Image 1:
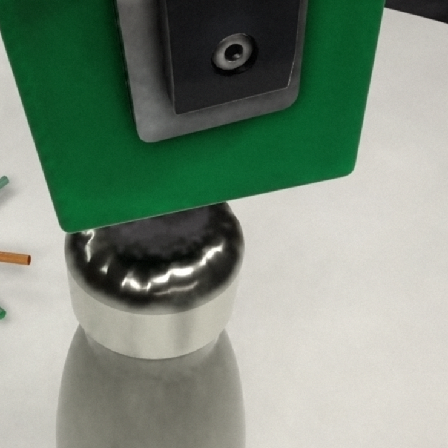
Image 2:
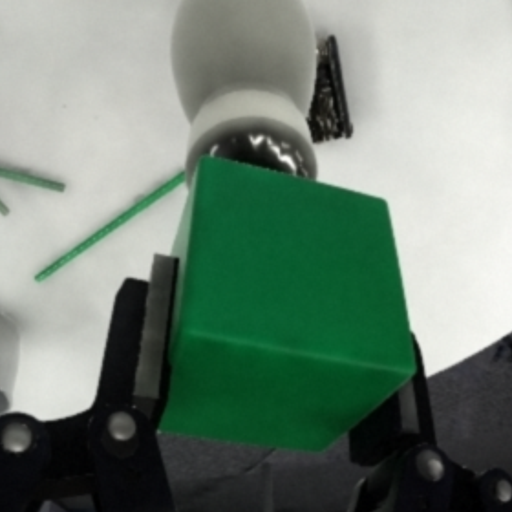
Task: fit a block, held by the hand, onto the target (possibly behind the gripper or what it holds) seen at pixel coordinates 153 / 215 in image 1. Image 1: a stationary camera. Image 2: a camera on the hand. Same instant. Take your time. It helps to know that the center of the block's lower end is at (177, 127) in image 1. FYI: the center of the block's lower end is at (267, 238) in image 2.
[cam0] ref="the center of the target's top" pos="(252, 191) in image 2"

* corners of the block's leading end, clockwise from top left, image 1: (48, 89), (270, 37), (356, 179), (62, 240)
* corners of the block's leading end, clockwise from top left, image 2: (200, 150), (389, 197), (316, 304), (164, 274)
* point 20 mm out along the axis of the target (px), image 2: (255, 234)
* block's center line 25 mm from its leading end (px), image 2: (267, 314)
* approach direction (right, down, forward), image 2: [0.01, -0.72, 0.70]
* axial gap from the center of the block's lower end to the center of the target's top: 25.1 mm
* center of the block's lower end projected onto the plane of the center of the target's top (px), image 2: (263, 183)
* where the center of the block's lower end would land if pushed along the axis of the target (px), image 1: (172, 220)
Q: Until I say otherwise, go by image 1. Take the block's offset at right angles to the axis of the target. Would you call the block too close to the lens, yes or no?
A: Yes
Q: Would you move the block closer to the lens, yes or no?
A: No
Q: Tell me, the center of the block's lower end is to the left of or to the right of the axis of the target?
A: right
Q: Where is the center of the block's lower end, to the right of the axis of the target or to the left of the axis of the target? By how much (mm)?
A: 4.3 mm right
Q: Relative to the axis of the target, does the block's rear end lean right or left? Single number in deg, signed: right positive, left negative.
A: -7
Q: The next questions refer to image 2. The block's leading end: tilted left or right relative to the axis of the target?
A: right
